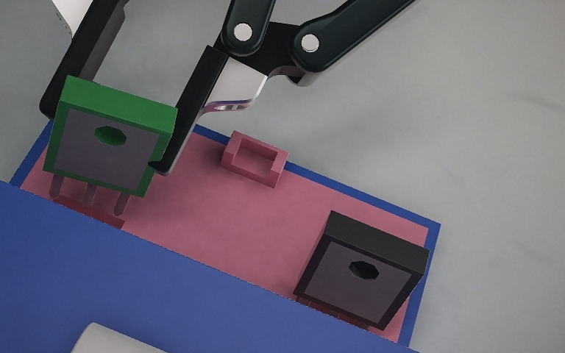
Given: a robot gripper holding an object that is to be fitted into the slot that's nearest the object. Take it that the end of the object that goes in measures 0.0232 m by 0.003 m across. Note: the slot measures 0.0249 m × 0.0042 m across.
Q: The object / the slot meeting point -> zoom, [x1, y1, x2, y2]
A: [10, 90, 230, 310]
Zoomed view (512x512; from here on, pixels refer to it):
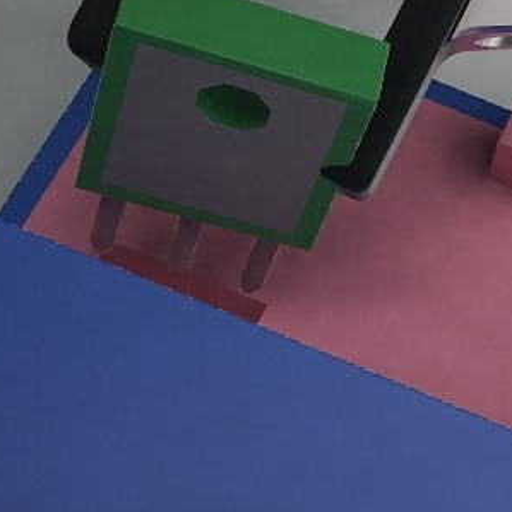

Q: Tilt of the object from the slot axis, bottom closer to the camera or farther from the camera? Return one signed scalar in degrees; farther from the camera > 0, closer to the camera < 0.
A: -1

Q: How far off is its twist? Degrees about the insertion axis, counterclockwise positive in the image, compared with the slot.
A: +13

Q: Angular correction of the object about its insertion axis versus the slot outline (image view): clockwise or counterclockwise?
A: clockwise

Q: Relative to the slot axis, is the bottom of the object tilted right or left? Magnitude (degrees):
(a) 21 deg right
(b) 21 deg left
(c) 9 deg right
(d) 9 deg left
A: d

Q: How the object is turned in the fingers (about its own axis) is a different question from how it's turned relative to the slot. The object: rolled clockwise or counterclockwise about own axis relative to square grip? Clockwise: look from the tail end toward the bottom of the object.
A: Counterclockwise

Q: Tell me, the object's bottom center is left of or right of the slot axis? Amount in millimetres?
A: 0.3 mm left

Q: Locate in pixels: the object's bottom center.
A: [174, 270]

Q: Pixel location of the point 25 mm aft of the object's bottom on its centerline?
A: [208, 170]

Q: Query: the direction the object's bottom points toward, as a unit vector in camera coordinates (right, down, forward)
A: [-0.36, 0.52, 0.77]

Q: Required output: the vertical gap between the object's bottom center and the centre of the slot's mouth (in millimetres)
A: 2.8

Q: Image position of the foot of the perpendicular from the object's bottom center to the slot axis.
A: [176, 271]

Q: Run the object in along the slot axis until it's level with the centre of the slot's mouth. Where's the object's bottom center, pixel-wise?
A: [174, 280]

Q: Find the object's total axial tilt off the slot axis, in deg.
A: 9
